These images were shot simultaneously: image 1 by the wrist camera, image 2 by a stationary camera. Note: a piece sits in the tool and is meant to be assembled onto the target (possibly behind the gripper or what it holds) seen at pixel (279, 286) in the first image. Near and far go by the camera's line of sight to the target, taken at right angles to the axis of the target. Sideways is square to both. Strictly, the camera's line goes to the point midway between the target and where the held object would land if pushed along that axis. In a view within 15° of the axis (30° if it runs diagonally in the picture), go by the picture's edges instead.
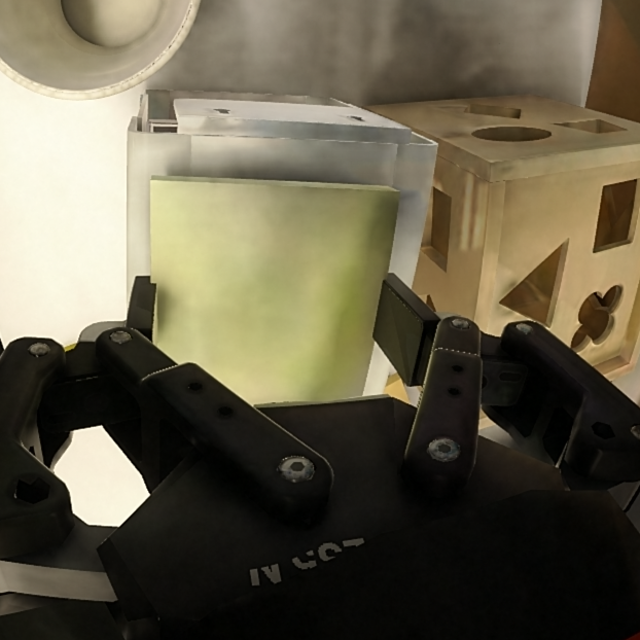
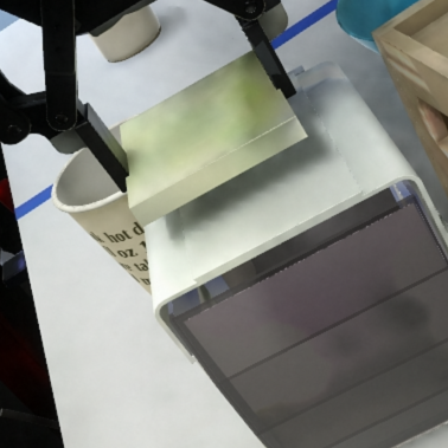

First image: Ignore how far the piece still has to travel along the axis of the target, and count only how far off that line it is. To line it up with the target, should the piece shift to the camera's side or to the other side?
the other side
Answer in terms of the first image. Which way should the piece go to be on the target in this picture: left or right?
right
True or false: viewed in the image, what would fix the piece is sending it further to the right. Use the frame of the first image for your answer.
True
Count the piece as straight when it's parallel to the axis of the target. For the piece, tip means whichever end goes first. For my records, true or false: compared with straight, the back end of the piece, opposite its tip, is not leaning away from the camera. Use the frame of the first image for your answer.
True
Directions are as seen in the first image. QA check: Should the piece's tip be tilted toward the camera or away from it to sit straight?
The tip should be tilted 1.6° toward the camera.
